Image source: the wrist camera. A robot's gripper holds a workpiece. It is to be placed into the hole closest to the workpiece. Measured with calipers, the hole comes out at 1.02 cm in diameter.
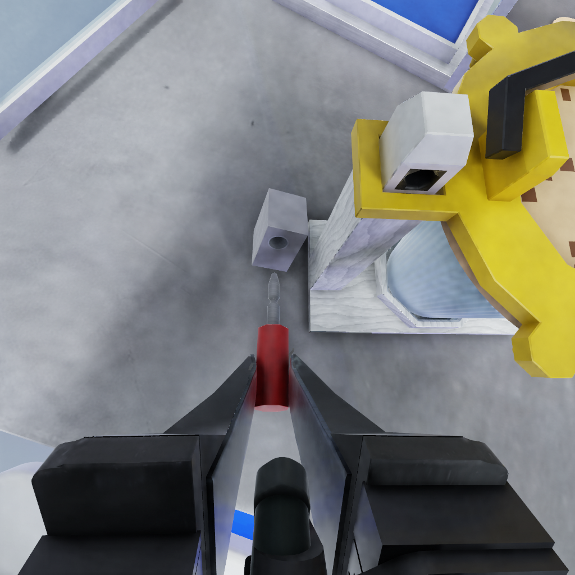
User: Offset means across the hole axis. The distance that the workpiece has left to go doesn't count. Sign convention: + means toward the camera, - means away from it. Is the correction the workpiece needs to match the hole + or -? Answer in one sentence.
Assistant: The correction is +.
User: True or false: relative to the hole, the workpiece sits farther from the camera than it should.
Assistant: True
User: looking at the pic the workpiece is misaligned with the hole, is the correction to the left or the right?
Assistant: to the right
